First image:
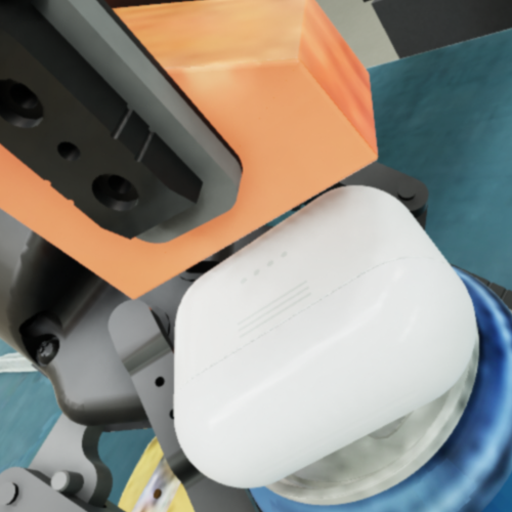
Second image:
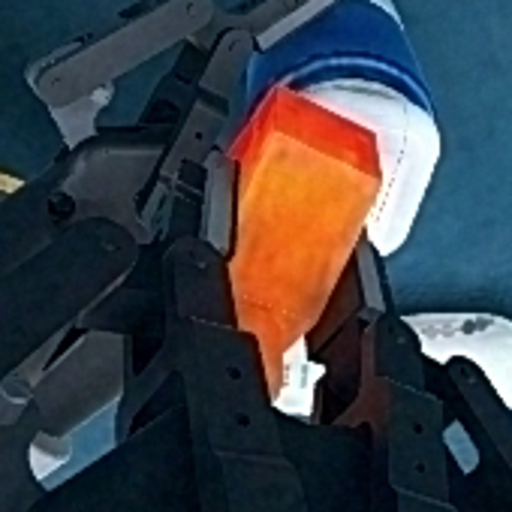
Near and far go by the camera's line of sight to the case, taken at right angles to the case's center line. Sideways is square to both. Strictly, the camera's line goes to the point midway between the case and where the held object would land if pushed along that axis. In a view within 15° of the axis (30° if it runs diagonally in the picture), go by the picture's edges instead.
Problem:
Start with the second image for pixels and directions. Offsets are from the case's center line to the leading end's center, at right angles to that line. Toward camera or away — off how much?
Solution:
10.6 mm toward the camera.

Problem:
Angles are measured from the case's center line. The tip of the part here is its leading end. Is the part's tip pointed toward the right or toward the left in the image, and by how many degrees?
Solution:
Toward the right, 4°

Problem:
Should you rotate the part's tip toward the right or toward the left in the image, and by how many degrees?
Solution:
Toward the left, 4°

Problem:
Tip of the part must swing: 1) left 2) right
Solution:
1

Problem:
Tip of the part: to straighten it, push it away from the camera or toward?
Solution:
Away

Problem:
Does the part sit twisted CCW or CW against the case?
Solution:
It sits twisted 17° CW.

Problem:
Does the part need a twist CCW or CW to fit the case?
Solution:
It needs a 17° twist CCW.

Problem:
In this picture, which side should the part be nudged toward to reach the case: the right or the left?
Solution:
It should be nudged toward the right.

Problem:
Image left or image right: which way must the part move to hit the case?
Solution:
Image right
